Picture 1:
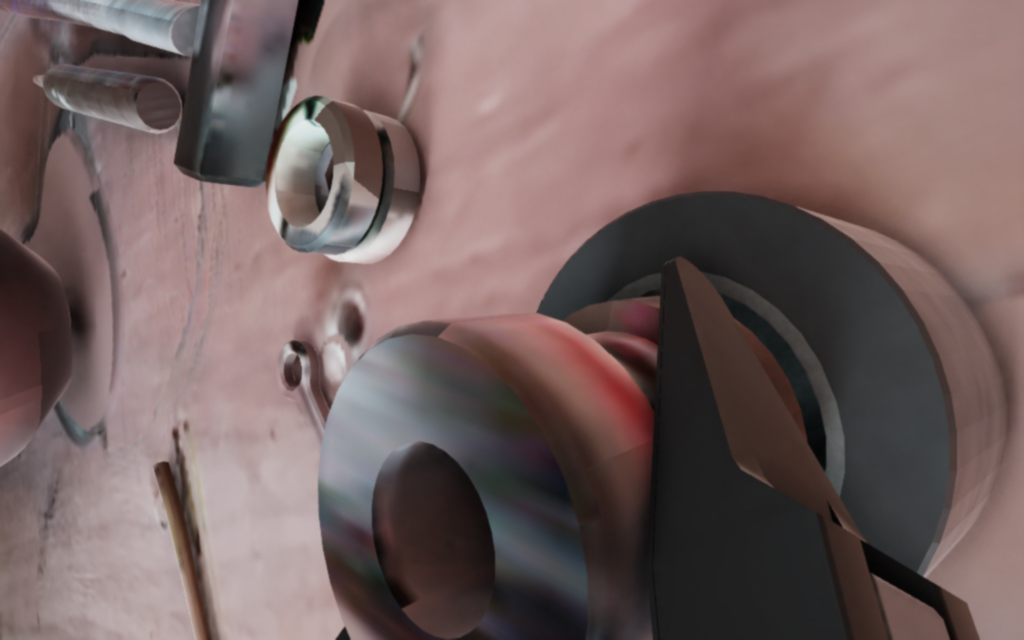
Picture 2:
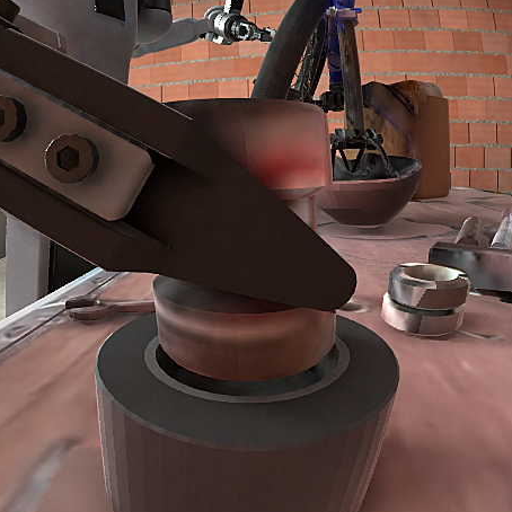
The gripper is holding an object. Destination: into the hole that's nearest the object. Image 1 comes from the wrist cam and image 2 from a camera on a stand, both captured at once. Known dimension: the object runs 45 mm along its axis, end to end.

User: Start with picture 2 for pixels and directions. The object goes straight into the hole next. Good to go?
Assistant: Yes. It's lined up and straight, so slide it straight in.
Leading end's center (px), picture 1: [678, 428]
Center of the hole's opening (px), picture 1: [687, 424]
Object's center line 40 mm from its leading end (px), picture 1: [456, 482]
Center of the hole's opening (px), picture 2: [248, 350]
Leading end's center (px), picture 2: [247, 340]
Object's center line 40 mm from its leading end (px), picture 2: [251, 135]
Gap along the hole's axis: 2.2 mm
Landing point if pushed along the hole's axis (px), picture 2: [247, 350]
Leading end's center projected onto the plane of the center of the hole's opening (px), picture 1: [686, 427]

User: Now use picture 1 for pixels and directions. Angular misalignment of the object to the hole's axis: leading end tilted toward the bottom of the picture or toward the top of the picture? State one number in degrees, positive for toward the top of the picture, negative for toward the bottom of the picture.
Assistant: 0
